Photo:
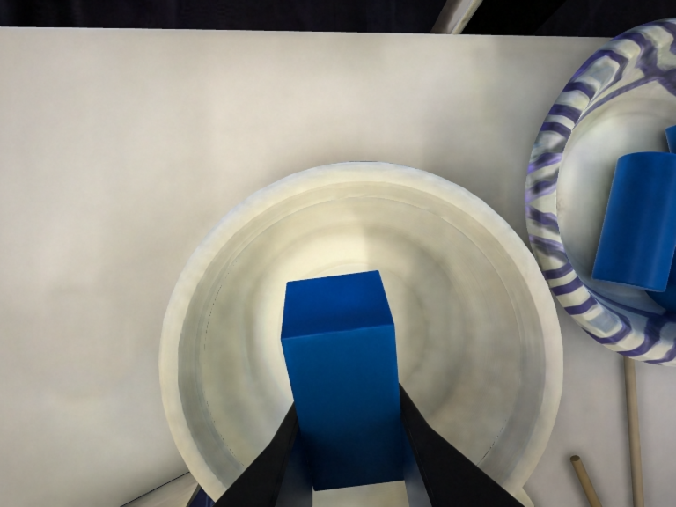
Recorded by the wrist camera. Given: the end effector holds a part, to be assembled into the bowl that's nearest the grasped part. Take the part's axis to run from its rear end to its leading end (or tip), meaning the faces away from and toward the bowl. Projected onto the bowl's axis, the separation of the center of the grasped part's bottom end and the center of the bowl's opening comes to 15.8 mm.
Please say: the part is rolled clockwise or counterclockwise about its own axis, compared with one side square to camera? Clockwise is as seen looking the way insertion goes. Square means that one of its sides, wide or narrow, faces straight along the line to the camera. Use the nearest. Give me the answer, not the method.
Counterclockwise
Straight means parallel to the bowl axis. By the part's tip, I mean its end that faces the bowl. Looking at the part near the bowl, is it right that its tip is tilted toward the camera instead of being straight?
Yes
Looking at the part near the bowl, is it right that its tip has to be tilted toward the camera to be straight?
No
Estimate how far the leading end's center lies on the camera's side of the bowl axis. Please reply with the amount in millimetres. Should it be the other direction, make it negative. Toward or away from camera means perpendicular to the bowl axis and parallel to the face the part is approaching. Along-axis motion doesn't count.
12
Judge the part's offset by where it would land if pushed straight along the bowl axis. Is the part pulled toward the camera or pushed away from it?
pulled
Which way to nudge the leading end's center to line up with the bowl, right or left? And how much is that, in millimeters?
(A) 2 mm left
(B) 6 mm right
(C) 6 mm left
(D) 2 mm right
B
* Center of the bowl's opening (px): (362, 368)
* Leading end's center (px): (343, 351)
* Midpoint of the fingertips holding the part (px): (354, 403)
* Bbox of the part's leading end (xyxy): [286, 269, 390, 419]
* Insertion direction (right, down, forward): [-0.02, -0.04, 1.00]
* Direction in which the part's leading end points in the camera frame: [-0.05, -0.44, 0.90]
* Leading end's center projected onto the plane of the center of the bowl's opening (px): (341, 340)
